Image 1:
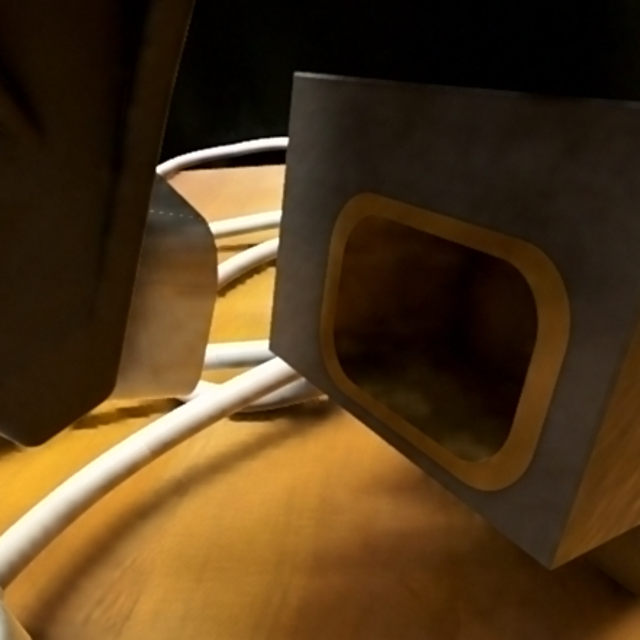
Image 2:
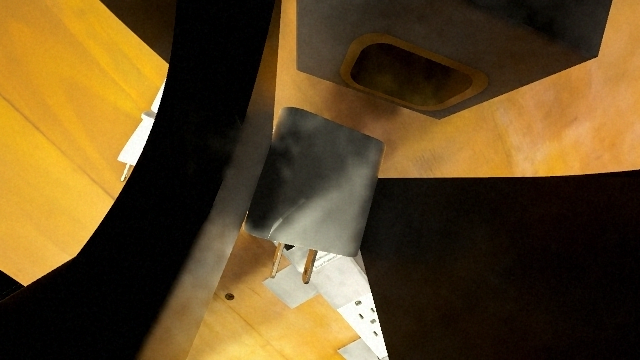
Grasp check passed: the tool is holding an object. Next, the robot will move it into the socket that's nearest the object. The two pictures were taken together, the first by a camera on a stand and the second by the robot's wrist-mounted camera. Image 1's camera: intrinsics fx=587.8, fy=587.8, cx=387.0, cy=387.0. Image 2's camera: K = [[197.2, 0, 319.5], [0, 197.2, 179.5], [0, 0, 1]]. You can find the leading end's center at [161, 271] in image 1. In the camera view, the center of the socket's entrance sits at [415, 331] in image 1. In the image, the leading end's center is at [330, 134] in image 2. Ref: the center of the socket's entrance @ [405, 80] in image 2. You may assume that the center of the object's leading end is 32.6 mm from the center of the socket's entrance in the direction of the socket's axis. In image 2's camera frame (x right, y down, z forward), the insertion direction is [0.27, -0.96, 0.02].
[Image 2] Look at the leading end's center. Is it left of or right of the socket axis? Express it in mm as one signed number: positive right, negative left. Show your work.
Leading end at [330, 134], socket at [405, 80]
Gap along the axis ≈ 32.6 mm
Pushed straight in, it lands at [352, 56]
Its miss has a component of 57.4 px left
Scale that way ≈ 2.44 px/mm
Offset = 57.4 / 2.44 = 23.5 mm
=> -23.5
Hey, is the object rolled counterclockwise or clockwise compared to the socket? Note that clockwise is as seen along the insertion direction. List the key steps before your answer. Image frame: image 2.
Across its leading end, its midline runs from [278, 114] to [375, 151]
Matched to the socket, that would run from [278, 117] to [378, 150]
So it's rolled about 8° clockwise
=> Clockwise
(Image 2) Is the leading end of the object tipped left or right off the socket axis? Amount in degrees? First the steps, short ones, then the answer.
Leading end at [330, 134]
50 mm back along its center line: [294, 259]
If it were straight, that would be at [295, 256]
The difference has a component of 0.7 px right
At about 2.58 px/mm, that's 0.7 / 2.58 = 0.3 mm
Its back end leans asin(0.3 / 50) = 0° that way
=> 0 degrees
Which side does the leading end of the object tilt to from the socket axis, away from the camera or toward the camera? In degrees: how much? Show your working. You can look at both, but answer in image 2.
If it were straight, the object would be seen about 76° from end-on
It's seen about 72° from end-on
Its back end leans 76 - 72 = 4° toward the camera, so its leading end points away from the camera
=> Away, 4 degrees
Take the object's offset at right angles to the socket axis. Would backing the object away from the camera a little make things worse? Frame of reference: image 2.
No
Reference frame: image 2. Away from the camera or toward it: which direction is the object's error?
Toward the camera.
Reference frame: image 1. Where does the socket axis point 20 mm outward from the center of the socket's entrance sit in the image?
[310, 340]
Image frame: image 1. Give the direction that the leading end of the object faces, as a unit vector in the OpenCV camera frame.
[0.77, -0.06, 0.63]
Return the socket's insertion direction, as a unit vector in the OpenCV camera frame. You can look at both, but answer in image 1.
[0.78, -0.12, 0.62]
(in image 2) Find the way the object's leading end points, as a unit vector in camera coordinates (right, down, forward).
[0.28, -0.96, 0.09]
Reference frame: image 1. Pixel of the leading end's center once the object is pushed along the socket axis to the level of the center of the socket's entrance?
[334, 271]
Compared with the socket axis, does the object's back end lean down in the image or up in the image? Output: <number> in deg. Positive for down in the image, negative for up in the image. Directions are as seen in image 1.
-4
